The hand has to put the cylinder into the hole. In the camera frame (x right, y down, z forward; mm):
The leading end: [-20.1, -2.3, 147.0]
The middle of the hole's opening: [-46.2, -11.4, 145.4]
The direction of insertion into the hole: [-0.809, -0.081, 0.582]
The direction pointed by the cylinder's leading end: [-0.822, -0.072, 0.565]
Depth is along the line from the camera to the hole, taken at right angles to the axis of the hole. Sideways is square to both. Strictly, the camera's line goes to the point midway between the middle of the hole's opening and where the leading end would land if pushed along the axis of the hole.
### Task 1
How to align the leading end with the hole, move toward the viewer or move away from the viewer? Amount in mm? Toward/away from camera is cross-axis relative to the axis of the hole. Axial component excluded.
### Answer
toward, 16.6 mm

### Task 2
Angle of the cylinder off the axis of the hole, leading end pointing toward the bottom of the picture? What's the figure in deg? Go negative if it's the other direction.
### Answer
1

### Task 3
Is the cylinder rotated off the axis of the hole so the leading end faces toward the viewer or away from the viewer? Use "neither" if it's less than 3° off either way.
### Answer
neither

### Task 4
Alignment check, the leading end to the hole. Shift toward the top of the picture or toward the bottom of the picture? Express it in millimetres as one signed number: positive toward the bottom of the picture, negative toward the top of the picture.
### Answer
-7.1
